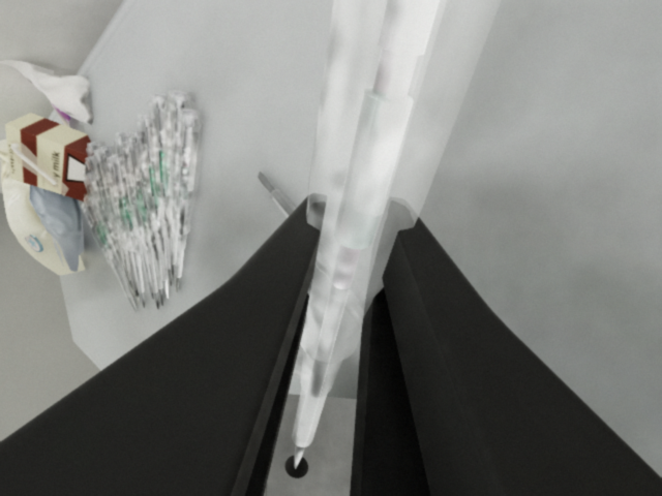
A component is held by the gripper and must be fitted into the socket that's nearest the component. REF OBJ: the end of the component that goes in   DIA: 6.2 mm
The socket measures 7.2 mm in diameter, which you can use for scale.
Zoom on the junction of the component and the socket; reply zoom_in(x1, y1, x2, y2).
zoom_in(230, 356, 370, 496)
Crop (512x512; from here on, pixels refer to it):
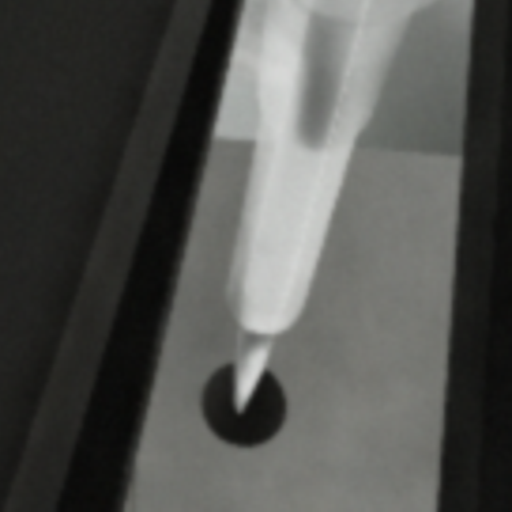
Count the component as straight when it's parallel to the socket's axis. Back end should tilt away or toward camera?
away
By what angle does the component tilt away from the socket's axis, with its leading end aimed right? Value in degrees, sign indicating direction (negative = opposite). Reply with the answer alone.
1
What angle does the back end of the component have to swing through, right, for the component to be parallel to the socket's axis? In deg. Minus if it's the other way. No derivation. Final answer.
1
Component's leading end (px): (242, 386)
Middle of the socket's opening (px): (244, 403)
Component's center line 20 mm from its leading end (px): (270, 273)
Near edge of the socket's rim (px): (232, 445)
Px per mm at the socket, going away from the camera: 11.5
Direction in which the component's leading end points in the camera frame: [-0.16, 0.76, 0.62]
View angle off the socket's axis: 33°
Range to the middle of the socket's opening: 13.6 cm
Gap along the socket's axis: 2.3 mm
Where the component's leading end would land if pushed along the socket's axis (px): (238, 402)
